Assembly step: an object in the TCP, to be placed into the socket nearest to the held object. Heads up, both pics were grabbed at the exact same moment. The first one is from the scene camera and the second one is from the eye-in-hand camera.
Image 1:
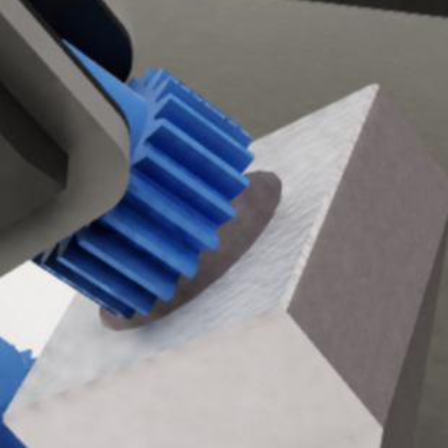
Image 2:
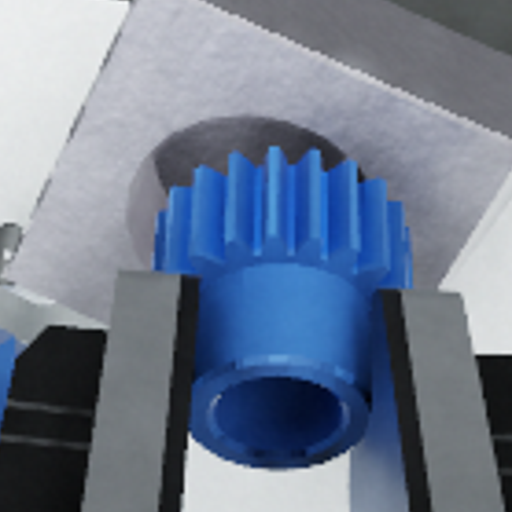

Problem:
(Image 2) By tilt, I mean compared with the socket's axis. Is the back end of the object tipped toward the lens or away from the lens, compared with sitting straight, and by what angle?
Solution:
Away from the lens, 12°
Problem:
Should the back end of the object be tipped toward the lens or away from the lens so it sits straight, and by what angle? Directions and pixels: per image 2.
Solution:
Toward the lens, 12°
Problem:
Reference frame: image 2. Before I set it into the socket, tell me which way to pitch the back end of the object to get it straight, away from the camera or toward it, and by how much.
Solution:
Toward the camera by 12°
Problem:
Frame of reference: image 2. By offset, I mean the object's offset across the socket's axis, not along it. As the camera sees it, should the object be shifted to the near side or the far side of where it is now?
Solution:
the far side
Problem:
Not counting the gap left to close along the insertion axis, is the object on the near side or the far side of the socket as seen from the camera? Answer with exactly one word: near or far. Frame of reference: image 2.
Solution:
near
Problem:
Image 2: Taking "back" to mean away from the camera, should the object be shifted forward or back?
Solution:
back
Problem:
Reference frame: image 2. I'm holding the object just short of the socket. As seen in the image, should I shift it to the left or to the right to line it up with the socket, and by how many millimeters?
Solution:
To the left, 2.7 mm
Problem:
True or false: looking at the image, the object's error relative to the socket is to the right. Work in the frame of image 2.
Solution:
True
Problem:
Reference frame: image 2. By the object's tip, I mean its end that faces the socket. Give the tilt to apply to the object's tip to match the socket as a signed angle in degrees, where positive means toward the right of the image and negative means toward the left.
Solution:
+9°
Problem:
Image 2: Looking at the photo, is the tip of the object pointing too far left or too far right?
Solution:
It's pointing too far left.
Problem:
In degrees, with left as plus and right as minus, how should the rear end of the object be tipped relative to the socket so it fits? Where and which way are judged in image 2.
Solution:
+9°
